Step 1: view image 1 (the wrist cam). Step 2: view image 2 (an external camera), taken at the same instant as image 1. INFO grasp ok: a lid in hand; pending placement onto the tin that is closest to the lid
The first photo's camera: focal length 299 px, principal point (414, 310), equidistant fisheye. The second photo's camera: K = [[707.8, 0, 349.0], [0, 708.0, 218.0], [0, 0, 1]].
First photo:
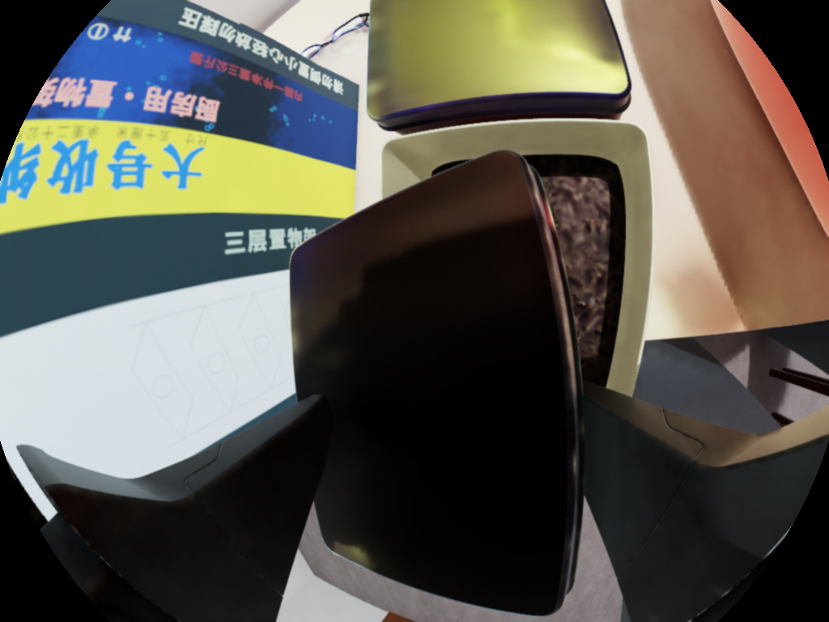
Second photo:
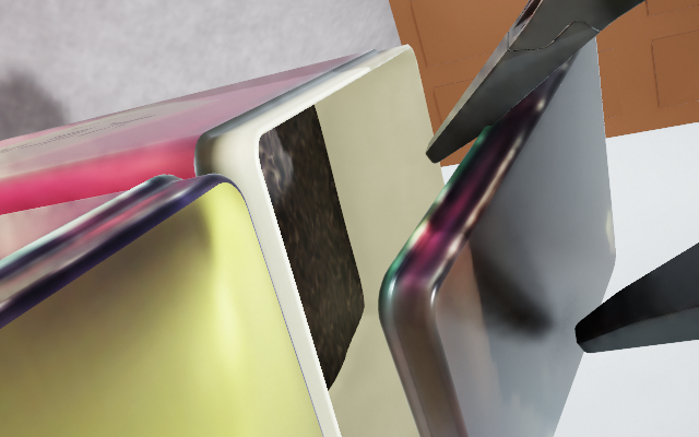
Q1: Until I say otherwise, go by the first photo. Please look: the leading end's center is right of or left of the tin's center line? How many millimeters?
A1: Left, 19.4 mm
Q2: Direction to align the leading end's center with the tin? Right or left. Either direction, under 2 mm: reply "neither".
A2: Right
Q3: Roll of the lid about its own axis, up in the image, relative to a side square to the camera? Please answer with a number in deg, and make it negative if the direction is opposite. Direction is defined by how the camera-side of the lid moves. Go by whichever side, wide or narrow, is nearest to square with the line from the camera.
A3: -17
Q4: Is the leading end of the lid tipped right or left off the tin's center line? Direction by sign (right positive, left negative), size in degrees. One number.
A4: 8
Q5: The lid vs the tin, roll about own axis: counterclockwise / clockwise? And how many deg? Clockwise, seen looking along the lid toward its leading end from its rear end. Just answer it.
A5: Counterclockwise, 16 degrees
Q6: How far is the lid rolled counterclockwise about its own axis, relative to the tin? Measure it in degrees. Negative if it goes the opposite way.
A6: 16
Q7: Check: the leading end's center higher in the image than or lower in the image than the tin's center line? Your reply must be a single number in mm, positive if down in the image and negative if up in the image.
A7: 25.5
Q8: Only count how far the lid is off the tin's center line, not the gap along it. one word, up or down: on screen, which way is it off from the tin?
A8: down
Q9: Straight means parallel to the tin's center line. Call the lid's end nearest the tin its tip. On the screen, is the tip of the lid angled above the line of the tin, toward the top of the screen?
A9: No
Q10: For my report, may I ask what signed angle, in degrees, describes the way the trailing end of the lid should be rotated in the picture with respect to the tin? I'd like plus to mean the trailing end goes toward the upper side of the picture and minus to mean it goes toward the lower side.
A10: -15°
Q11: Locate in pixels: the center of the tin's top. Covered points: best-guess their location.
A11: (505, 316)
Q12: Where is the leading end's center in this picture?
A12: (414, 409)
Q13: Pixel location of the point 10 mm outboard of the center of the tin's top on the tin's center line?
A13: (498, 324)
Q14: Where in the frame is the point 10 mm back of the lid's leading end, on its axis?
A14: (393, 417)
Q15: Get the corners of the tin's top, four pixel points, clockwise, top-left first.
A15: (378, 139), (648, 121), (600, 487), (389, 440)
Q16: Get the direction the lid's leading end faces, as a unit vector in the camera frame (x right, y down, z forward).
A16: [0.57, 0.07, 0.82]
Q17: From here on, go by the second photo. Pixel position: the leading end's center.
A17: (514, 270)
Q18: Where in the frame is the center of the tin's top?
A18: (400, 248)
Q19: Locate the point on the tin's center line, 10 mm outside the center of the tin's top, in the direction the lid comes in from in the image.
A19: (439, 243)
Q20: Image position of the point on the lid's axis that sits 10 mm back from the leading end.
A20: (549, 274)
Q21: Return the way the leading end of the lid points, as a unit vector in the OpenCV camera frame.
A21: [-0.84, -0.07, 0.54]
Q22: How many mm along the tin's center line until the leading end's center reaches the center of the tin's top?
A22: 22.6 mm
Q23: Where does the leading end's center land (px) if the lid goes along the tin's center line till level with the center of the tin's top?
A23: (436, 279)
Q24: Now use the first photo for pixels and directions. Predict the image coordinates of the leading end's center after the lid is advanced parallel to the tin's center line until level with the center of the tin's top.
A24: (444, 379)
